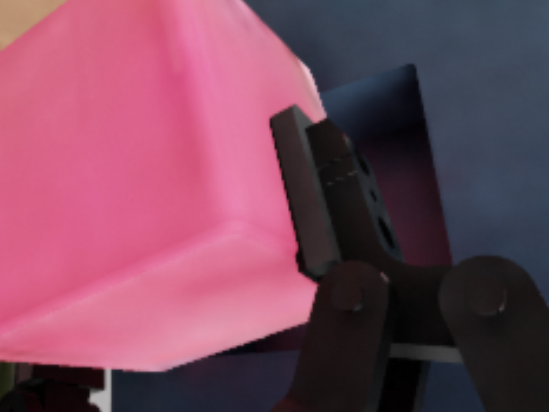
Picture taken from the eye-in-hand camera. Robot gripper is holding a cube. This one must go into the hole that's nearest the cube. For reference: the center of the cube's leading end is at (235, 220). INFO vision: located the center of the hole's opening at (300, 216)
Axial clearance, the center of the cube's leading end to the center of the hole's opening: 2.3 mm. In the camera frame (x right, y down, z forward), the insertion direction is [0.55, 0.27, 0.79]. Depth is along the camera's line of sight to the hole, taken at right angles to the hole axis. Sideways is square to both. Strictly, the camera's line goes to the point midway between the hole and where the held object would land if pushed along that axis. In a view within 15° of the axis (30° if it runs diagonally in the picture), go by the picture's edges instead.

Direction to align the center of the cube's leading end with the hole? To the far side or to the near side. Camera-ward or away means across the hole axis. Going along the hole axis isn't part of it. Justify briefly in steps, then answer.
Leading end at (235, 220), hole at (300, 216)
Gap along the axis ≈ 2.3 mm
Pushed straight in, it lands at (239, 222)
Its miss has a component of 51.3 px to the far side
Scale that way ≈ 2.99 px/mm
Offset = 51.3 / 2.99 = 17.2 mm
So: near side
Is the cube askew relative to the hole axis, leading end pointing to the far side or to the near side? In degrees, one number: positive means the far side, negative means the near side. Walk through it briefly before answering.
If it were straight, the cube would be seen about 33° from end-on
It's seen about 35° from end-on
Its tail end leans 35 - 33 = 2° to the far side, so its leading end points to the near side
So: -2
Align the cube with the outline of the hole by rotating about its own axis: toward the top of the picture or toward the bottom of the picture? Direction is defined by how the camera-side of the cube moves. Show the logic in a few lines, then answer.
Across its leading end, its midline runs from (143, 262) to (347, 168)
Matched to the hole, that would run from (142, 241) to (353, 193)
So it's rolled about 12° toward the top of the picture
So: down
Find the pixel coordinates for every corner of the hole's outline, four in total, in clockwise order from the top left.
(188, 136), (414, 62), (470, 336), (196, 357)
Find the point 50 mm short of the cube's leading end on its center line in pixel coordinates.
(125, 161)
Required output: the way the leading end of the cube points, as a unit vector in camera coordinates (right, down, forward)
[0.56, 0.31, 0.77]
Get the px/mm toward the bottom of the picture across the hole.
3.5
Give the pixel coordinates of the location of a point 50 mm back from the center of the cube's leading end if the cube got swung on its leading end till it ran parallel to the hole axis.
(126, 169)
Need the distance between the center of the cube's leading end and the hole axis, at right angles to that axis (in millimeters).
19.8 mm
